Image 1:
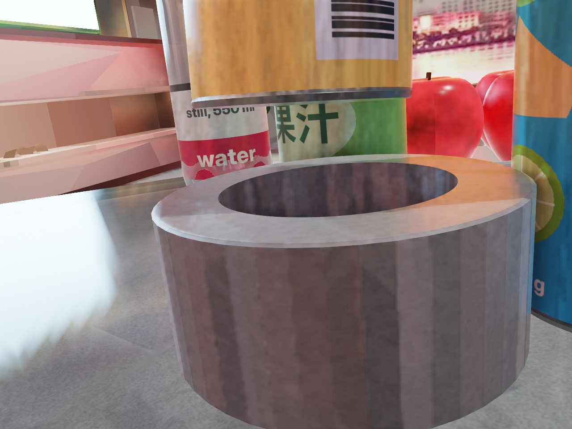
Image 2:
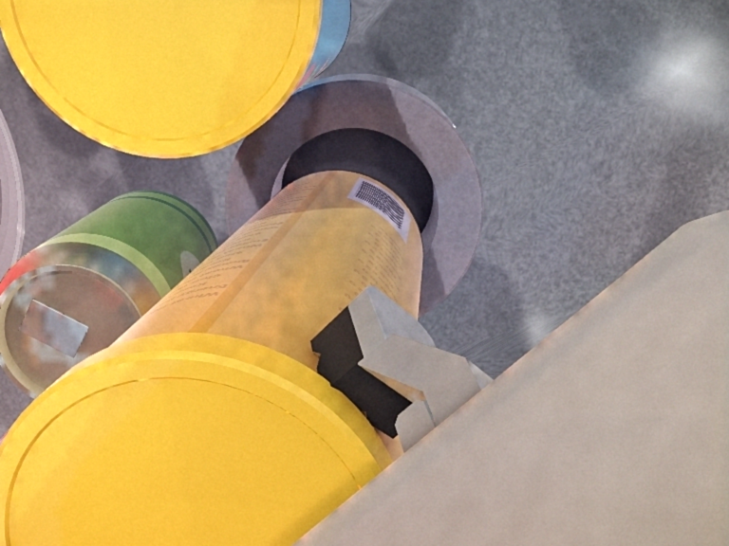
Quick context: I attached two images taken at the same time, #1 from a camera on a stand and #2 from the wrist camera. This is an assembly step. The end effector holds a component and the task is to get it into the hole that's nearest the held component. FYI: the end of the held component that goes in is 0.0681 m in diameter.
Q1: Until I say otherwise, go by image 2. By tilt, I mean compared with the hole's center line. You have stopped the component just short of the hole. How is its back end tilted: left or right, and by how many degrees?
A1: Left, 4°
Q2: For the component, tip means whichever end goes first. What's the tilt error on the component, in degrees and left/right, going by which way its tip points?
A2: 4° right
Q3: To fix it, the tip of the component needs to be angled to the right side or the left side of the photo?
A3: It needs to be angled to the left side.
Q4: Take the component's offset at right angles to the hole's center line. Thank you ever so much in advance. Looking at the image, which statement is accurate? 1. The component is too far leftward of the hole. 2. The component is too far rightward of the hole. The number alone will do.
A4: 1
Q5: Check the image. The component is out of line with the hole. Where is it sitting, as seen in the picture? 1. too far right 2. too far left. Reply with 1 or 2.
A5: 2
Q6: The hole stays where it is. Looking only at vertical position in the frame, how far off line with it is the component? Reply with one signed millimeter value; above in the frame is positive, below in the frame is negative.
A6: -11.1 mm
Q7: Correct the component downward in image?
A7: No
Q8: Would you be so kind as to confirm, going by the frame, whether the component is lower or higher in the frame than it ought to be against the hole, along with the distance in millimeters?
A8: Lower, 11.1 mm
